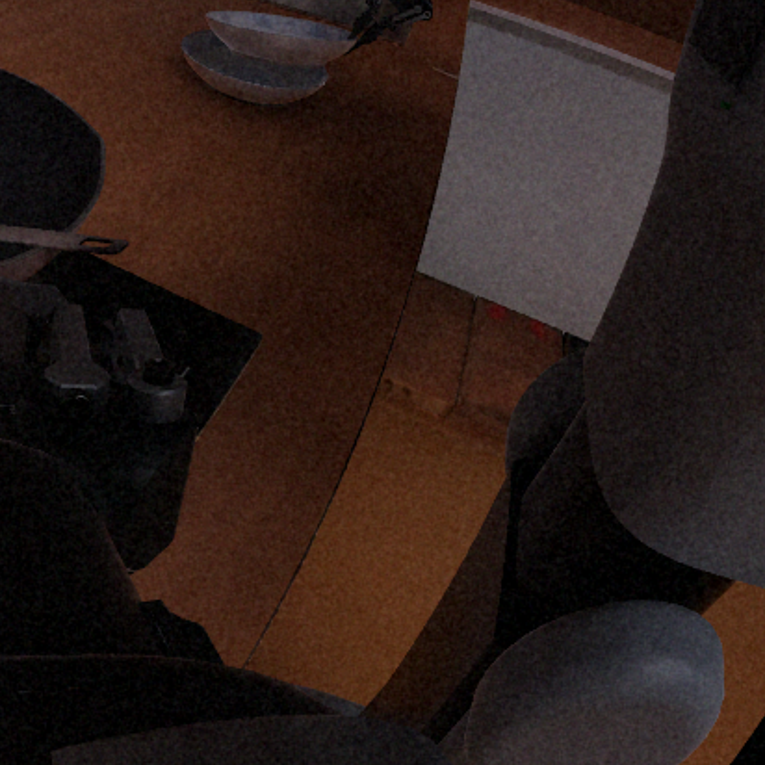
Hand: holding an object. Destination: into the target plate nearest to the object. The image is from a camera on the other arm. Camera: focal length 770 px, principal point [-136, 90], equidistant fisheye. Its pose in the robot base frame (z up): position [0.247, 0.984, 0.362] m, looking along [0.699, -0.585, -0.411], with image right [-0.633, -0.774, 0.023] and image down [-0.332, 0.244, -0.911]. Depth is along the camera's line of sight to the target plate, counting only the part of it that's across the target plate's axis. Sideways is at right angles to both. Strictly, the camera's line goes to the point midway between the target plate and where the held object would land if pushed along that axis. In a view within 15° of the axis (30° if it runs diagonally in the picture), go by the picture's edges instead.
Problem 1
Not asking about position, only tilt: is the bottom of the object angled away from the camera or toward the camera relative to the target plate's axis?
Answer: Toward

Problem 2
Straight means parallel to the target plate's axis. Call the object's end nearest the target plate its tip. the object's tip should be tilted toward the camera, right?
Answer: no

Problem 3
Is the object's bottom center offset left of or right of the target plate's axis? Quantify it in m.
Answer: Can't tell exactly from this view: probably between 0.019 m right and 0.030 m right. A closer look or another angle would help.

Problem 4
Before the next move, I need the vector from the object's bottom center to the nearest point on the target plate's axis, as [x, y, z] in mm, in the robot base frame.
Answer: [32.8, -7.2, 0.0]

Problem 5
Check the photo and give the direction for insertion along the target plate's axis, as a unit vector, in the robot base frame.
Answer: [0.00, 0.00, -1.00]

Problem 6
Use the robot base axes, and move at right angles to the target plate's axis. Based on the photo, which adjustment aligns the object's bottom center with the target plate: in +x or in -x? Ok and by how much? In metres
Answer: Hard to tell from this view: somewhere between 0.029 m +x and 0.040 m +x. I'd look again from closer, or from another side.

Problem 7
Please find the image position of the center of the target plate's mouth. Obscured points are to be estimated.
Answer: [255, 56]

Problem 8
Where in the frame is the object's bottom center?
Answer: [277, 56]

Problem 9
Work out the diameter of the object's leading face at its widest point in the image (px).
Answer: 98 px

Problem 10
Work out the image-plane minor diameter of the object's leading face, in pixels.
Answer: 16 px

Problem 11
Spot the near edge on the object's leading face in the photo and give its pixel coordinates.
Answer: [275, 65]

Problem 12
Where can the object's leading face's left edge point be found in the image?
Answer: [229, 49]

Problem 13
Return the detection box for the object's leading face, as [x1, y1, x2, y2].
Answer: [229, 46, 325, 68]

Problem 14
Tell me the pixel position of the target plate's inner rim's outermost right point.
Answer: [326, 74]

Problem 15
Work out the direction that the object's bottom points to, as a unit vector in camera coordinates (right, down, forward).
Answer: [-0.03, 0.97, 0.25]

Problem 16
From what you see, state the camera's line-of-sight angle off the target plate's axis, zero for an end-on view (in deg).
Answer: 72 degrees

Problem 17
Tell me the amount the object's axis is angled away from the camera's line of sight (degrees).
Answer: 81 degrees

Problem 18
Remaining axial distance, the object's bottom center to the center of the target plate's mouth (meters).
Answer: Hard to tell at this size: probably 0.000 to 0.081 m. A closer look would help.

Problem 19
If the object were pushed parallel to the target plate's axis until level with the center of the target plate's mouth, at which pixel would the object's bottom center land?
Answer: [275, 66]

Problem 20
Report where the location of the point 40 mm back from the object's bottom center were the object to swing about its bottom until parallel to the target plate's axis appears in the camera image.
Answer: [283, 26]
